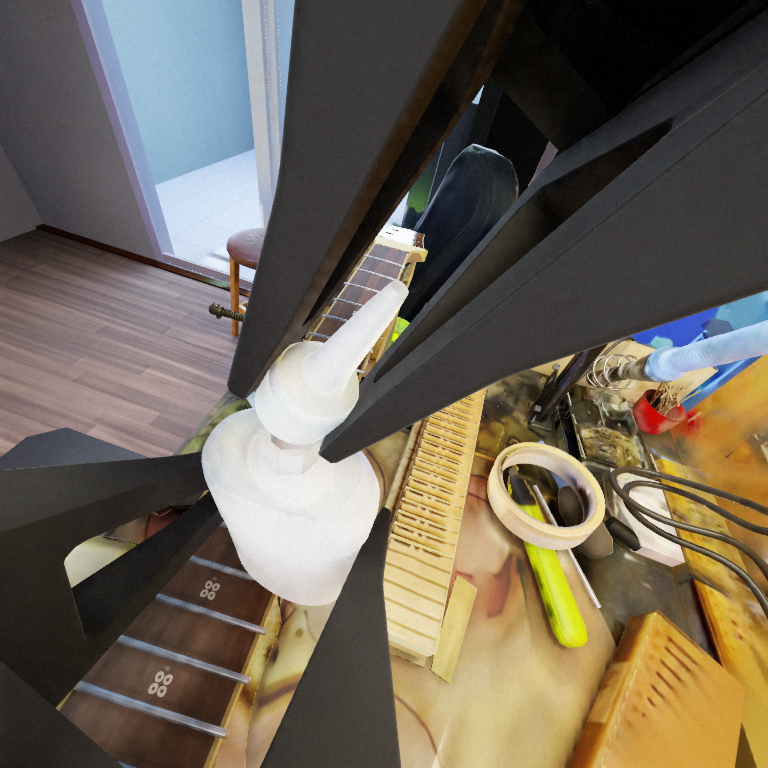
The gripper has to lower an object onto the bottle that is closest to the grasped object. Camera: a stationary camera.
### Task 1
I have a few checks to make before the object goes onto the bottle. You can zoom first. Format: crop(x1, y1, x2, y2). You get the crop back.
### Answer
crop(120, 130, 500, 510)
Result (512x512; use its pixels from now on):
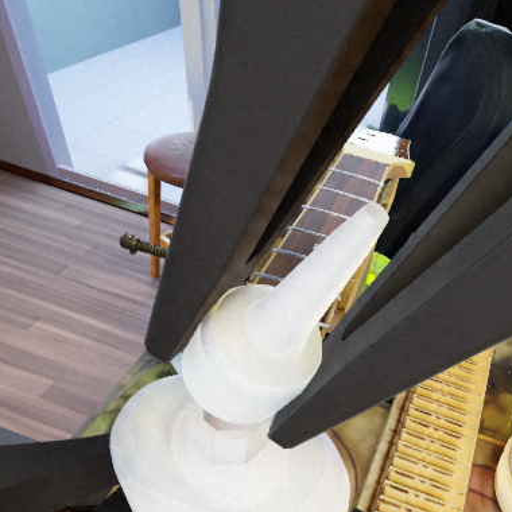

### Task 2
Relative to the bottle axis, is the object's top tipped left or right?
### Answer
Right

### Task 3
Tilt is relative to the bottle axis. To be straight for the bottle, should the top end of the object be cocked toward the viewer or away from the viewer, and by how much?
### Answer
Away from the viewer, 15°

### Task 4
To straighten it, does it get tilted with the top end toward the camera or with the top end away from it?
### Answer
Top away

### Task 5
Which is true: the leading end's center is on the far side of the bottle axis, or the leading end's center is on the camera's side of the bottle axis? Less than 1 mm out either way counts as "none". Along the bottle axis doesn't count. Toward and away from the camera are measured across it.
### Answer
Far side

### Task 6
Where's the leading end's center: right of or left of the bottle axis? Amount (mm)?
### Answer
Right, 1.6 mm

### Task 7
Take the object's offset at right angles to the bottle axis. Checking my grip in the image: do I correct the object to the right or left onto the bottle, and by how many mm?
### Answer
Left, 1.6 mm

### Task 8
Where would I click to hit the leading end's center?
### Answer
[240, 368]

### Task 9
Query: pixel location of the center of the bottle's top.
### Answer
[230, 404]

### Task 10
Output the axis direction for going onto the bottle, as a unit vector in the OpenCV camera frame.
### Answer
[-0.17, 0.67, 0.72]

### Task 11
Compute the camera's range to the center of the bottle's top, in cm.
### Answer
7.2 cm

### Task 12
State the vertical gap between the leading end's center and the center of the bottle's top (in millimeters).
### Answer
6.0 mm

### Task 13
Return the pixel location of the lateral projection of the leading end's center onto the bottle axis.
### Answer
[229, 380]

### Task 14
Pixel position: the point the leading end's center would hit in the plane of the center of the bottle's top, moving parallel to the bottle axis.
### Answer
[240, 393]

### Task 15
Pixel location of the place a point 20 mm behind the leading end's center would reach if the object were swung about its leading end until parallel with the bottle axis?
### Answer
[239, 257]

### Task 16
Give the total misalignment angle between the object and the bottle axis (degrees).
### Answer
25°
